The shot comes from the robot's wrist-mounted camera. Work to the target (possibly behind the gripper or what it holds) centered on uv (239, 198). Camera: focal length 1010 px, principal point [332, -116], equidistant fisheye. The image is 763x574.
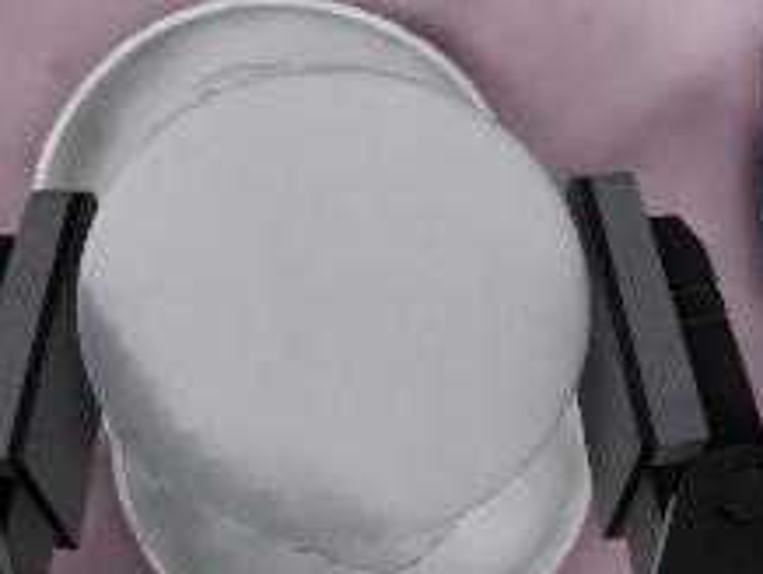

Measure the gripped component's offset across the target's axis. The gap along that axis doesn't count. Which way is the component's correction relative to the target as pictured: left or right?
Left

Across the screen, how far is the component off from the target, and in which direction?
19.2 mm to the right

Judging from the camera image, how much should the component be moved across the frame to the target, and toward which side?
19.2 mm toward the left
